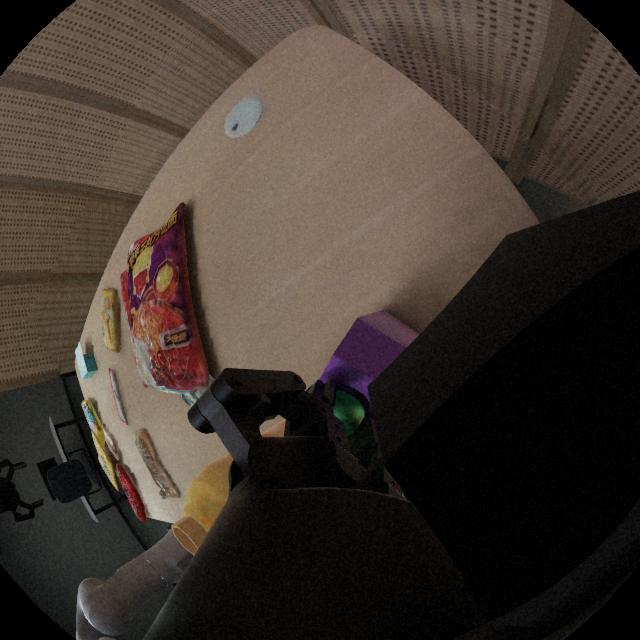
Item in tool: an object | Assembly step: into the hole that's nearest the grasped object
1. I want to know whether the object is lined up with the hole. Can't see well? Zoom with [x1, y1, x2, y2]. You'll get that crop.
[290, 340, 390, 440]
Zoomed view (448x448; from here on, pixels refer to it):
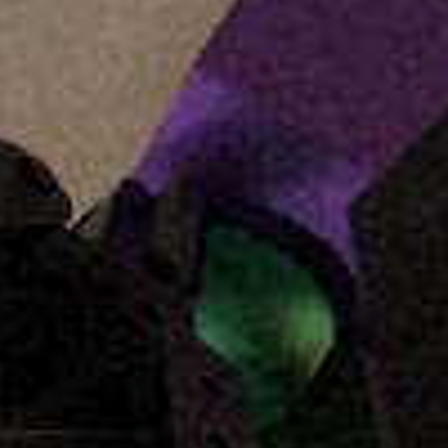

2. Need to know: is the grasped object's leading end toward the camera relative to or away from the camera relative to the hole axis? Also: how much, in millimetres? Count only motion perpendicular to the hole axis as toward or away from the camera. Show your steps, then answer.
Leading end at (247, 290), hole at (259, 268)
Gap along the axis ≈ 4.8 mm
Pushed straight in, it lands at (259, 267)
Its miss has a component of 1.0 px toward the camera
Scale that way ≈ 3.2 px/mm
Offset = 1.0 / 3.2 = 0.3 mm
=> toward, 0.3 mm

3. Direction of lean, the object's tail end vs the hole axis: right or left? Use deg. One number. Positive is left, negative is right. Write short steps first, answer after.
Leading end at (247, 290)
10 mm back along its center line: (215, 337)
If it were straight, that would be at (219, 339)
The difference has a component of 4.0 px left
At about 6.52 px/mm, that's 4.0 / 6.52 = 0.6 mm
Its tail end leans asin(0.6 / 10) = 3° that way, so its leading end points right
=> 3

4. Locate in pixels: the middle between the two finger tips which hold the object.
(231, 329)

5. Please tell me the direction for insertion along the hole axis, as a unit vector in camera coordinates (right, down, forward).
[0.47, -0.58, 0.66]

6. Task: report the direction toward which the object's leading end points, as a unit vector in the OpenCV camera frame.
[0.52, -0.55, 0.65]

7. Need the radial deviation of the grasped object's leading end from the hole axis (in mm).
0.3 mm
